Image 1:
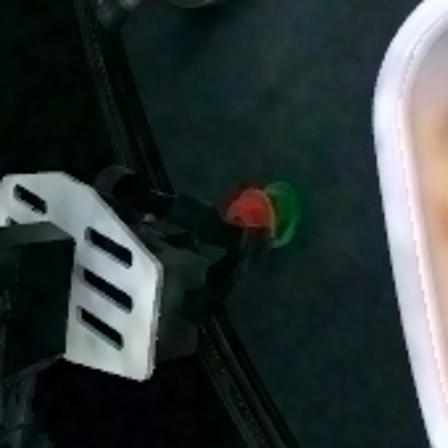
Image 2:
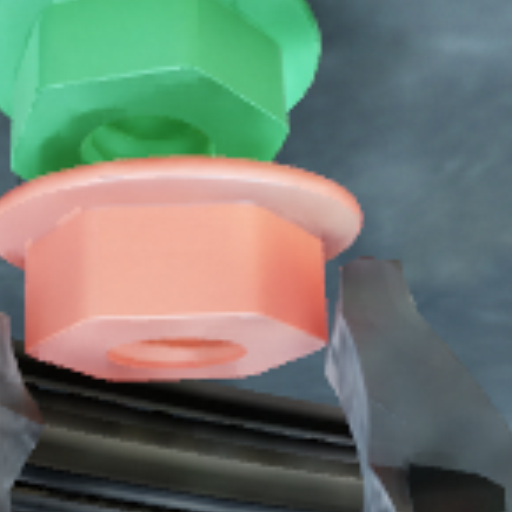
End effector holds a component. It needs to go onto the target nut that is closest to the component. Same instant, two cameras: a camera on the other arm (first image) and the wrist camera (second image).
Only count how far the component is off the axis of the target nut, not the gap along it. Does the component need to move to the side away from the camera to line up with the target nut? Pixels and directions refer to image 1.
Yes
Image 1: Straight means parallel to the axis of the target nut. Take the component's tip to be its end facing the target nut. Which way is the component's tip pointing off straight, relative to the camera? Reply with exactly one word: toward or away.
toward
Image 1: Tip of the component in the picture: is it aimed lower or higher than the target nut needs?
higher
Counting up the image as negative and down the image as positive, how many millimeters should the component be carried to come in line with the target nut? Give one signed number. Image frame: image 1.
-2.9 mm
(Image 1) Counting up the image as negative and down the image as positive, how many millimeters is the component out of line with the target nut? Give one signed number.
+2.9 mm
